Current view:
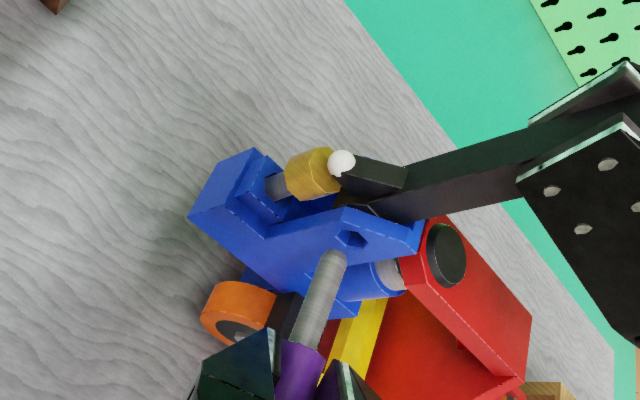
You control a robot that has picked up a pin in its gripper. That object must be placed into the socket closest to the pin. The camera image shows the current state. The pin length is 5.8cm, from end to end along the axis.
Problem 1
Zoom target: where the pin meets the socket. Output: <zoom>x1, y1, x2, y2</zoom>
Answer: <zoom>250, 160, 420, 330</zoom>
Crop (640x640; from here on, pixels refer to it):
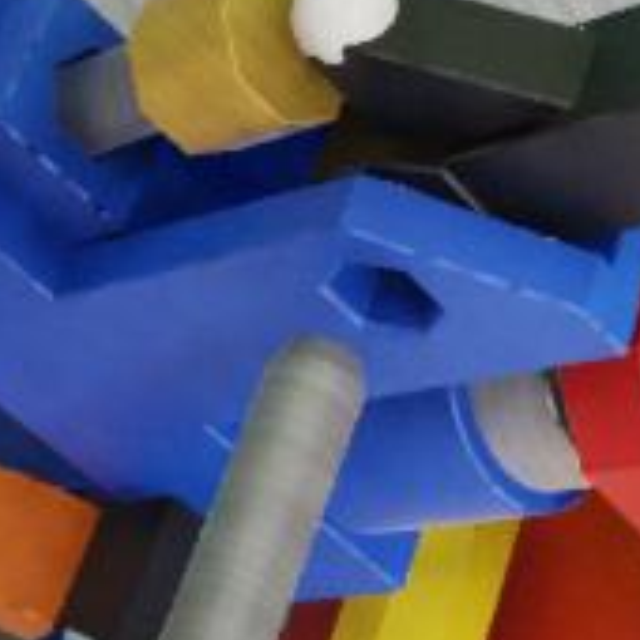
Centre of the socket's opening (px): [382, 299]
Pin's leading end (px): [326, 353]
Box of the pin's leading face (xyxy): [283, 330, 370, 376]
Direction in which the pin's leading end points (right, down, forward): [0.34, -0.82, 0.46]
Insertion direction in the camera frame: [0.33, -0.77, 0.55]
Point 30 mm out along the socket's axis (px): [257, 633]
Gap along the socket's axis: 7 mm
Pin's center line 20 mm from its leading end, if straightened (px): [240, 577]
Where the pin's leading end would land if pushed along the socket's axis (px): [352, 286]
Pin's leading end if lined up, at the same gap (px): [356, 367]

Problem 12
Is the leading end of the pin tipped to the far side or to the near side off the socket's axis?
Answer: Near side

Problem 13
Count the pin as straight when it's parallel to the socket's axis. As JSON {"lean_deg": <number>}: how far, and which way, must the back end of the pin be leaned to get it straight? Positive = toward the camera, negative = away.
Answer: {"lean_deg": 6}

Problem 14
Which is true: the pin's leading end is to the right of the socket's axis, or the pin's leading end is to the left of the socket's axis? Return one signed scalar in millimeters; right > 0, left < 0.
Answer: -3

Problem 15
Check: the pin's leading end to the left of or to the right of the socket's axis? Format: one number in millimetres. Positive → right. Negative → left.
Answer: -3
